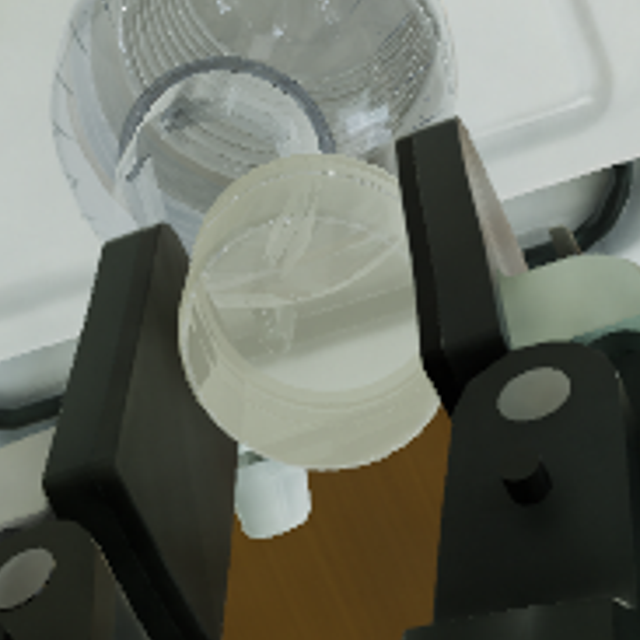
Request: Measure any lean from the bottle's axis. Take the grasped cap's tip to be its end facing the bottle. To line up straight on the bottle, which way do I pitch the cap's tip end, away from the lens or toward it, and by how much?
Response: Away from the lens, 4°

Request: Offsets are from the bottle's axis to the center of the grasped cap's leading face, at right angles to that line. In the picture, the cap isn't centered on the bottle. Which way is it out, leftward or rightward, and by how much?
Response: Rightward, 13.6 mm

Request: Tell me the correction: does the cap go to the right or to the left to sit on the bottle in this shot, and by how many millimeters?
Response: To the left, 13.6 millimeters
